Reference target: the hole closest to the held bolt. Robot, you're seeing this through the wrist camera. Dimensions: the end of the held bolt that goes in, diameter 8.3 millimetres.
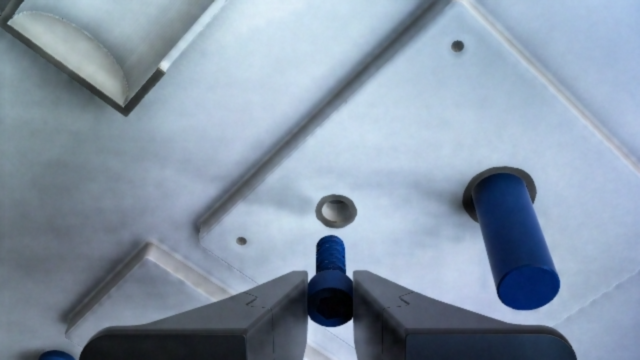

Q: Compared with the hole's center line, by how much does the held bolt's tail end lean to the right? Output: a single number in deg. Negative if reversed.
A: +0.2

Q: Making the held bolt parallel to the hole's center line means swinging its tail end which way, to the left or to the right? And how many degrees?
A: Left, 0.2°

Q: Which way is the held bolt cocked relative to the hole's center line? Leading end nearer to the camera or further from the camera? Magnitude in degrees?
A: Further, 6.6°

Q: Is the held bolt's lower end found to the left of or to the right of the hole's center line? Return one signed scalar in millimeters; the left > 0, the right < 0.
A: +1.6

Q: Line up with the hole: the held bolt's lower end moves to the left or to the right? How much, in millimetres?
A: Right, 1.6 mm

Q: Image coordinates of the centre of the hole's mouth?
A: (336, 211)

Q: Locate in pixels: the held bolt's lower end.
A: (330, 247)

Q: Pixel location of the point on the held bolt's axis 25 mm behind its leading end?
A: (330, 299)

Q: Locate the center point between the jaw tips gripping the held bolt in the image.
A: (334, 283)

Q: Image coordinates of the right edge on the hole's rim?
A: (350, 211)

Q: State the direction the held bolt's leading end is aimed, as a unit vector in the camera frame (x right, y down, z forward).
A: [0.01, -0.46, 0.89]

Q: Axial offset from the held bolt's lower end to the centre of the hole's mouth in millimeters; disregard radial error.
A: 16.6 mm

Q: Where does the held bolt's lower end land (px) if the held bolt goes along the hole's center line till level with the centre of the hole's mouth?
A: (330, 212)
